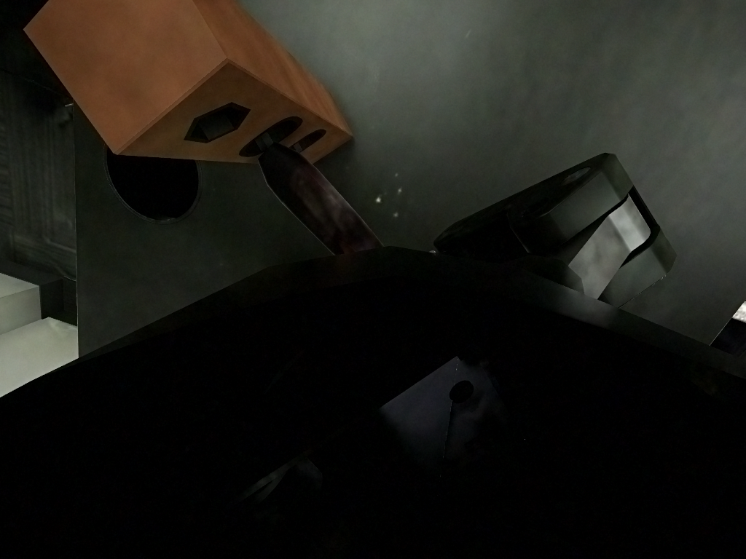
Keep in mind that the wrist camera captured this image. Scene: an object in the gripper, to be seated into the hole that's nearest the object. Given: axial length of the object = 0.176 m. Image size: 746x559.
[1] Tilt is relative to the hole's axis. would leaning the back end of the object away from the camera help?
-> no
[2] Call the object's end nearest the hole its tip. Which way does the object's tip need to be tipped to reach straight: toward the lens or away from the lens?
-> Away from the lens, by 8°.
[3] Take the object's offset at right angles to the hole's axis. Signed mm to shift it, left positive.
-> -4.3 mm
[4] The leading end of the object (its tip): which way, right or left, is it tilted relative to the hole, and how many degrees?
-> Left, 11°
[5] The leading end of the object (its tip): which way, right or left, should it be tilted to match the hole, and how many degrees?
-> Right, 11°
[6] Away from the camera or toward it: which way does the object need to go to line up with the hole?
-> toward
